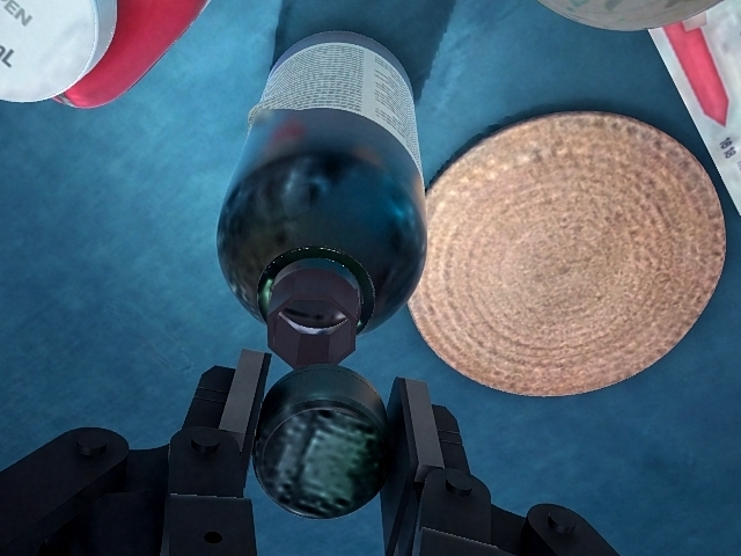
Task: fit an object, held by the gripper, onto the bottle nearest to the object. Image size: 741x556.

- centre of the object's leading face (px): [323, 422]
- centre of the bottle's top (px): [312, 333]
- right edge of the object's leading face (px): [386, 428]
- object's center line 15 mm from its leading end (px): [321, 454]
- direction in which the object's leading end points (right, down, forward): [-0.04, -0.28, 0.96]
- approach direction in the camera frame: [0.01, -0.49, 0.87]
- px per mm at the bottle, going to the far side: 3.3
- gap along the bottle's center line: 27.6 mm
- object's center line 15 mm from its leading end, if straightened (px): [319, 467]
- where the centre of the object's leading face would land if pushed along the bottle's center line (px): [329, 354]

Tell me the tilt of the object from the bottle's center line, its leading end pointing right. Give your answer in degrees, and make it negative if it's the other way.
-1

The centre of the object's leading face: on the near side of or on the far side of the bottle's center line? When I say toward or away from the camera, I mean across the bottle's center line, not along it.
far side

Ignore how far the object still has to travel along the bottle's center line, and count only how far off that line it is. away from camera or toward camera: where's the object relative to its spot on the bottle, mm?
away from camera, 5.7 mm

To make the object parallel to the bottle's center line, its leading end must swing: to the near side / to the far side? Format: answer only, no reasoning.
near side

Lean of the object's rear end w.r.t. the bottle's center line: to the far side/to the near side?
near side
